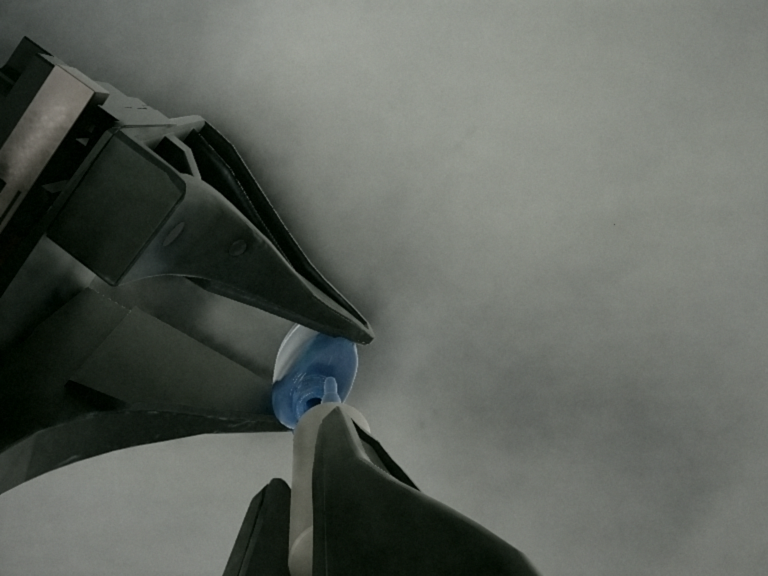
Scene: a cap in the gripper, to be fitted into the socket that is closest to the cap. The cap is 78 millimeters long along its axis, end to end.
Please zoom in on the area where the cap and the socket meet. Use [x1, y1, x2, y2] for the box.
[260, 310, 400, 450]
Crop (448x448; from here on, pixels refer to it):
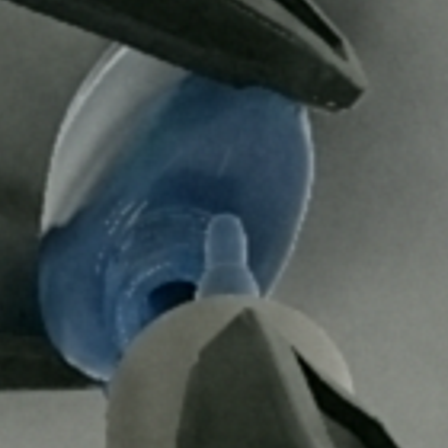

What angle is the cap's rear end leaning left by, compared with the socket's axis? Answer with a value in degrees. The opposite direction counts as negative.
+0.7

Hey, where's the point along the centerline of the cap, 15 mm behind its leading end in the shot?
(227,294)

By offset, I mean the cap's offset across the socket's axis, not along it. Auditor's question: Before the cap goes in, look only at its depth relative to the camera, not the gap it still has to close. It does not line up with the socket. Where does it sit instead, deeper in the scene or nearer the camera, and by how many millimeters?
Nearer the camera, 9 mm

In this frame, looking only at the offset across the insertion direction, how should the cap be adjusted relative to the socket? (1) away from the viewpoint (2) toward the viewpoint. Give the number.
1

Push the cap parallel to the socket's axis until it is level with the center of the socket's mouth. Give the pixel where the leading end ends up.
(224,213)

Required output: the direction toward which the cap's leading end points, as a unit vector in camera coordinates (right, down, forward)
[-0.09, -0.23, 0.97]

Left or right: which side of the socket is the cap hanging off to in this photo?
right

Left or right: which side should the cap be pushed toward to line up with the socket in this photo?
left

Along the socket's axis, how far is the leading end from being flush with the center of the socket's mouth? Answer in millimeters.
2 mm

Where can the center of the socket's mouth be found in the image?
(178,316)

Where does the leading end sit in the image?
(224,222)
